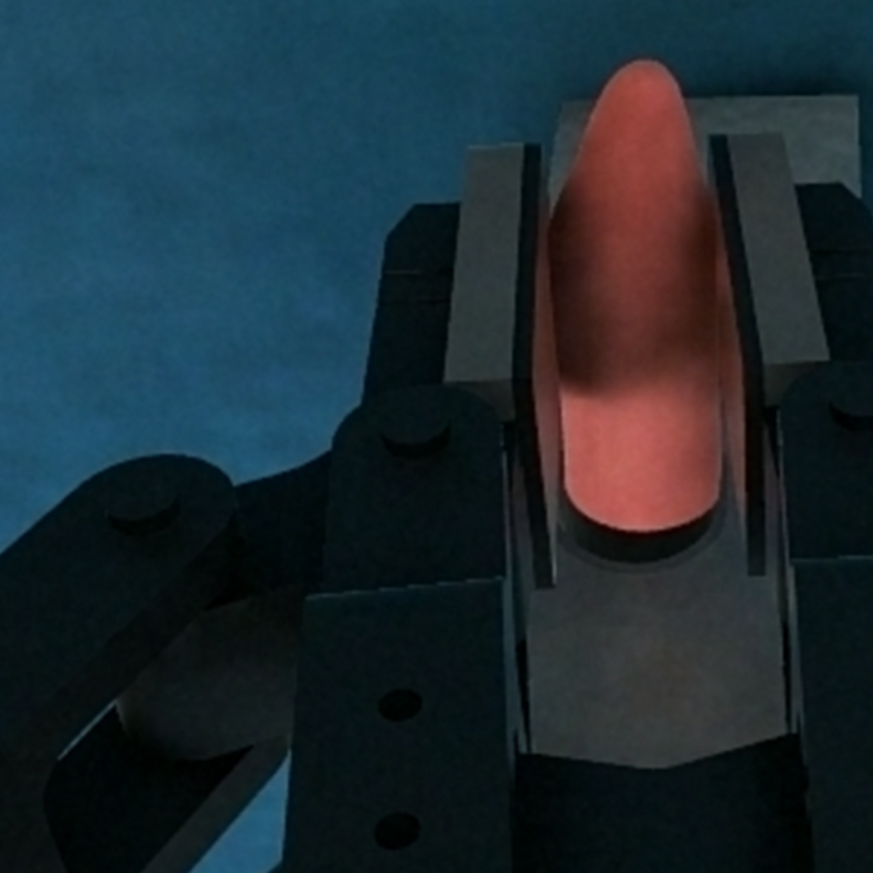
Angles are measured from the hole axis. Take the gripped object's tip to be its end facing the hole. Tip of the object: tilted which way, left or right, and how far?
6° to the left
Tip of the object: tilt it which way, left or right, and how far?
6° to the right
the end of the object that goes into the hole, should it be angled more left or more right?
right
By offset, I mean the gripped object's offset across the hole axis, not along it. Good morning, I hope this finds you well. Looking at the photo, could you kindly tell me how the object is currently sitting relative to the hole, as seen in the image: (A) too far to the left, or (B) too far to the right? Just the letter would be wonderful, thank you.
B
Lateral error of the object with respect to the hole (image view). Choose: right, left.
Right
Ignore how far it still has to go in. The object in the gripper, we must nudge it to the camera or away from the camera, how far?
Away from the camera, 12 mm.
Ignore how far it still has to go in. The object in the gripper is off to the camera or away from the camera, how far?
To the camera, 12 mm.
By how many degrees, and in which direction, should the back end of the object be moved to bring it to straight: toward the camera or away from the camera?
12°, toward the camera
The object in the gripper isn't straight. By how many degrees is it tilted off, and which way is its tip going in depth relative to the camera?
12°, tip toward the camera
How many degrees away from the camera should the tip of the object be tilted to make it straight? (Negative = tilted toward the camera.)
12°
